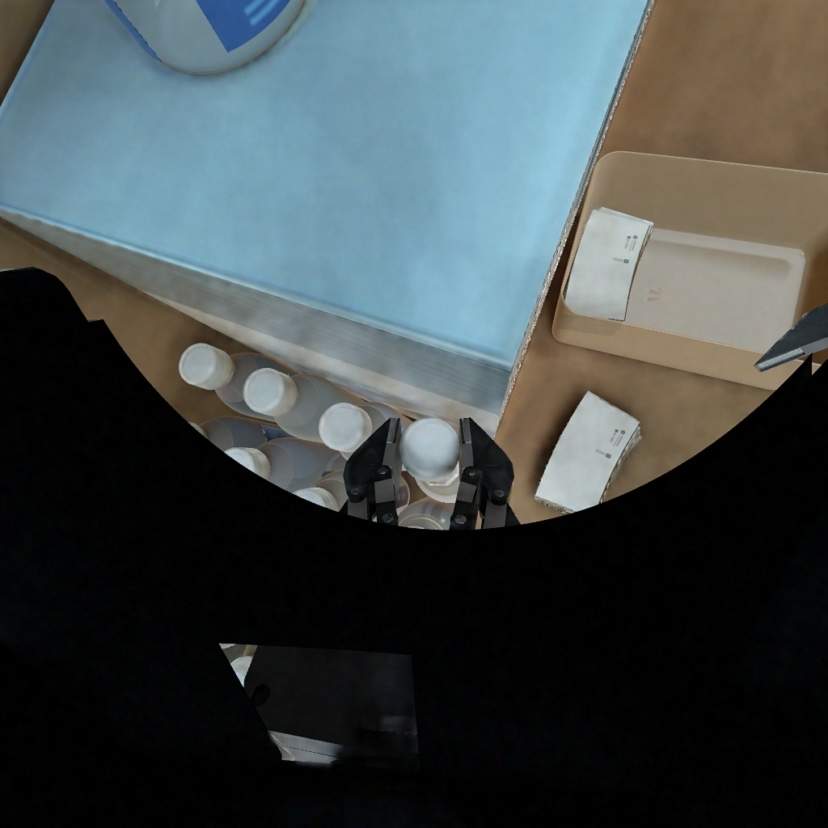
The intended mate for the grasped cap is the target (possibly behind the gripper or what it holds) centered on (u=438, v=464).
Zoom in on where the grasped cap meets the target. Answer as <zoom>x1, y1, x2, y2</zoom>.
<zoom>360, 410, 480, 530</zoom>
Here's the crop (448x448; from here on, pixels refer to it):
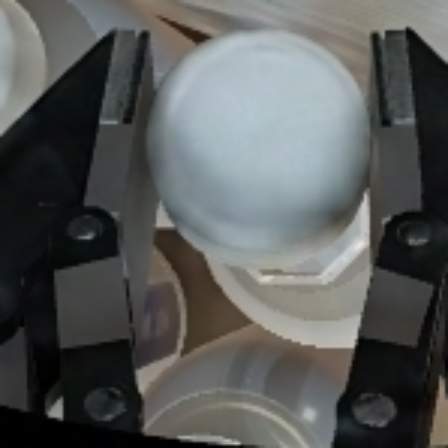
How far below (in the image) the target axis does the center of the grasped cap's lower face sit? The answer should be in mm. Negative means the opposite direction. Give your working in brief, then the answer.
Leading end at (261, 160), target at (290, 204)
Gap along the axis ≈ 19.4 mm
Pushed straight on, it lands at (279, 166)
Its miss has a component of 38.2 px up in the image
Scale that way ≈ 6.23 px/mm
Offset = 38.2 / 6.23 = 6.1 mm
Answer: -6.1
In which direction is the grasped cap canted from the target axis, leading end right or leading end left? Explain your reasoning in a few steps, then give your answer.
Leading end at (261, 160)
10 mm back along its center line: (259, 145)
If it were straight, that would be at (250, 157)
The difference has a component of 8.3 px right
At about 6.96 px/mm, that's 8.3 / 6.96 = 1.2 mm
Its rear end leans asin(1.2 / 10) = 7° that way, so its leading end points left
Answer: left
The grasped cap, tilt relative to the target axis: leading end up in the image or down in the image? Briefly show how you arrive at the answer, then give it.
Leading end at (261, 160)
10 mm back along its center line: (259, 145)
If it were straight, that would be at (250, 157)
The difference has a component of 11.5 px up in the image
At about 7.11 px/mm, that's 11.5 / 7.11 = 1.6 mm
Its rear end leans asin(1.6 / 10) = 9° that way, so its leading end points down in the image
Answer: down
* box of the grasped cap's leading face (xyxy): [154, 57, 369, 269]
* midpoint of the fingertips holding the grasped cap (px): (262, 111)
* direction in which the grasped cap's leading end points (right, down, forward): [0.07, 0.31, 0.95]
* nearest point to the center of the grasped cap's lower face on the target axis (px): (274, 202)
